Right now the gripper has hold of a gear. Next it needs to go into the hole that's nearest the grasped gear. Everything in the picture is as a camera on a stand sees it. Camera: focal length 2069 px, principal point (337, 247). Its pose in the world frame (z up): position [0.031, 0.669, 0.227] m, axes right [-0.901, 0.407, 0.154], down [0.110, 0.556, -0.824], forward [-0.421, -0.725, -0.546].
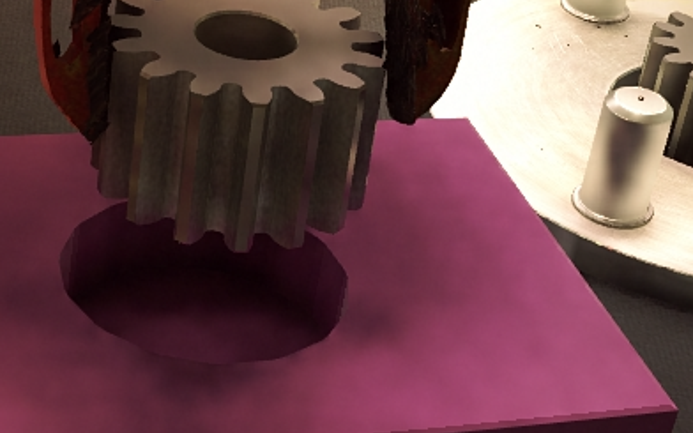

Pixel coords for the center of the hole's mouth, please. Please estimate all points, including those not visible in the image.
(205, 274)
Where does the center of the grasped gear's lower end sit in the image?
(228, 178)
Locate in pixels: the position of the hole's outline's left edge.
(59, 253)
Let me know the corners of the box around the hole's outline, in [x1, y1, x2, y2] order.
[59, 194, 348, 362]
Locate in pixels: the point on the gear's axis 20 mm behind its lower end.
(242, 63)
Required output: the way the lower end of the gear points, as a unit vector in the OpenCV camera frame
[-0.13, 0.83, 0.53]
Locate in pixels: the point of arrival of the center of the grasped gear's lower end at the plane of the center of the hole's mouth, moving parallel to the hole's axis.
(212, 282)
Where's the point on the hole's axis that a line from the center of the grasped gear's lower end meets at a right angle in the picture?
(221, 170)
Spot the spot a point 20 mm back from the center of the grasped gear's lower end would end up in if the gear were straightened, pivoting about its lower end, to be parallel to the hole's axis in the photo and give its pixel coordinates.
(245, 65)
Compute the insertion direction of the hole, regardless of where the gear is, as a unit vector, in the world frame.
[0.00, 0.00, -1.00]
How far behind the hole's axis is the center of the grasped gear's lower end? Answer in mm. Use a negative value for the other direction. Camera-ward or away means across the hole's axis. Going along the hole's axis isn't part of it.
-1.9
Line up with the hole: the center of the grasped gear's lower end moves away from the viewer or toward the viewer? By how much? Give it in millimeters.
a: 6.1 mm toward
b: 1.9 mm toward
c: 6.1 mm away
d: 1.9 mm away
d
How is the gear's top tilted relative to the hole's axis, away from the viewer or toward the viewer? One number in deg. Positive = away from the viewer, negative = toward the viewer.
1
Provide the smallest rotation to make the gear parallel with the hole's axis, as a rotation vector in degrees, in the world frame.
[-1, -1, 0]
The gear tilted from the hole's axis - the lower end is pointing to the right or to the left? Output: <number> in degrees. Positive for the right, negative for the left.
1
